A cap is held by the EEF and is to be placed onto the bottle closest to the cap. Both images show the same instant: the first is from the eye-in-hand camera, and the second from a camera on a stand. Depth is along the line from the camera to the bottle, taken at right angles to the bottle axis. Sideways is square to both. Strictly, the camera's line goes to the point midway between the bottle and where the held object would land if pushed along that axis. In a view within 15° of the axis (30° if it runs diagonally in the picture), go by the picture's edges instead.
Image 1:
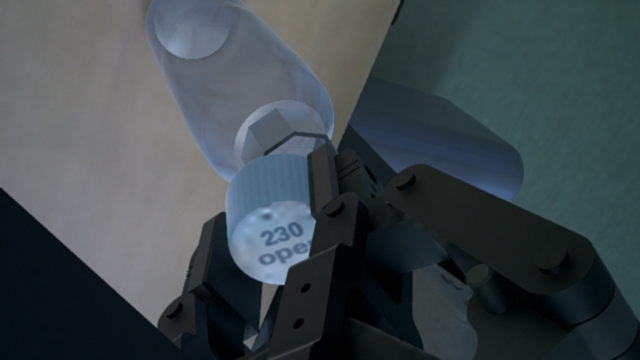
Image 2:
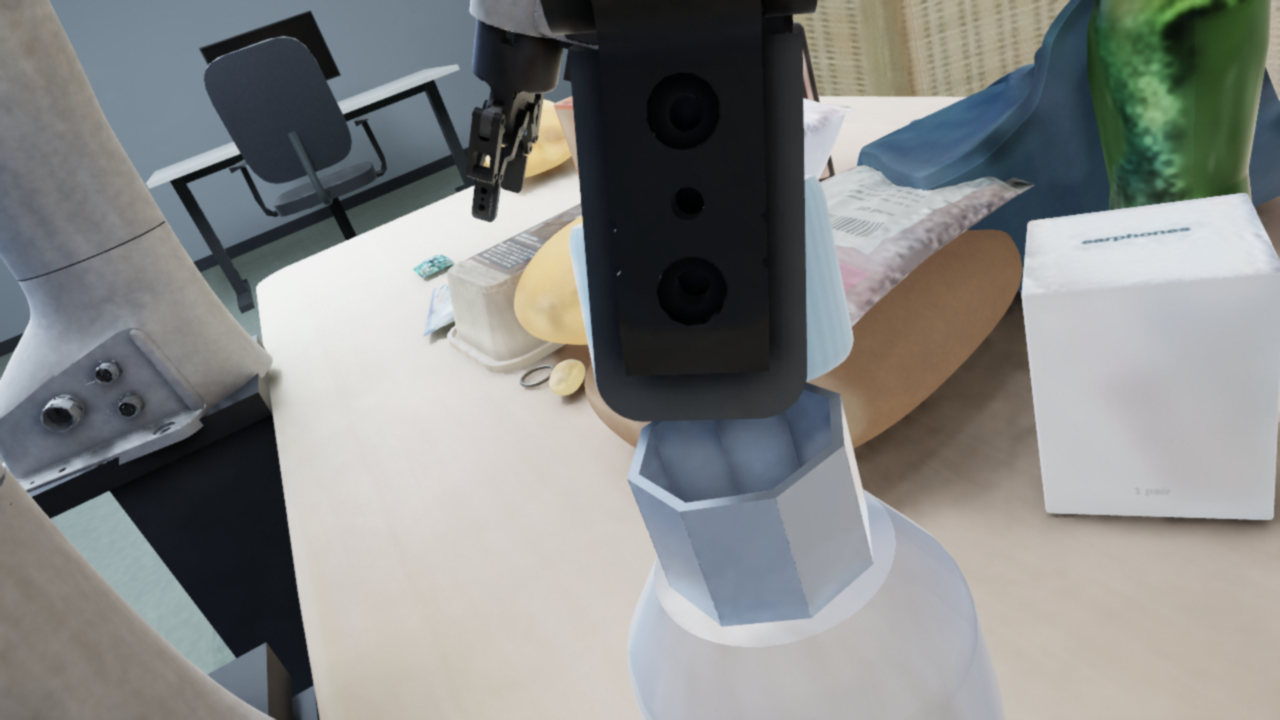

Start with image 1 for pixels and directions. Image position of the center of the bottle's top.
(300, 171)
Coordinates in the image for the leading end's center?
(280, 197)
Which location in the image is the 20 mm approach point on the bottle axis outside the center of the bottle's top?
(323, 203)
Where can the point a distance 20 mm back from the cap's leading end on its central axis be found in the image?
(285, 239)
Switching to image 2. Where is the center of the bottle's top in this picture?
(734, 435)
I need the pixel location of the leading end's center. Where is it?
(724, 368)
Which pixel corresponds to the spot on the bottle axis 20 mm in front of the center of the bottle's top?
(689, 294)
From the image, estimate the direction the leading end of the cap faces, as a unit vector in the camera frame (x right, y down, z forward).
[0.21, 0.95, 0.22]
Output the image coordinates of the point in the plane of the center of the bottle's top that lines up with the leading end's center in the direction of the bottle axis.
(732, 396)
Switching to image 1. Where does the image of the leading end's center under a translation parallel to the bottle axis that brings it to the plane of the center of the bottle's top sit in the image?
(276, 190)
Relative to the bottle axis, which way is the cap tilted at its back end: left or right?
left
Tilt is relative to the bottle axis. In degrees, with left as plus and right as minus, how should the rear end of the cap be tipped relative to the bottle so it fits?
-14.6°
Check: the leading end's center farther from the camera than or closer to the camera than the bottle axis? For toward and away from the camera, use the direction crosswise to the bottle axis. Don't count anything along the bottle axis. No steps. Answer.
farther
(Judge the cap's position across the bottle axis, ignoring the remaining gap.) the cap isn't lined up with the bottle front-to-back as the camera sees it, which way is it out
back, away from the camera
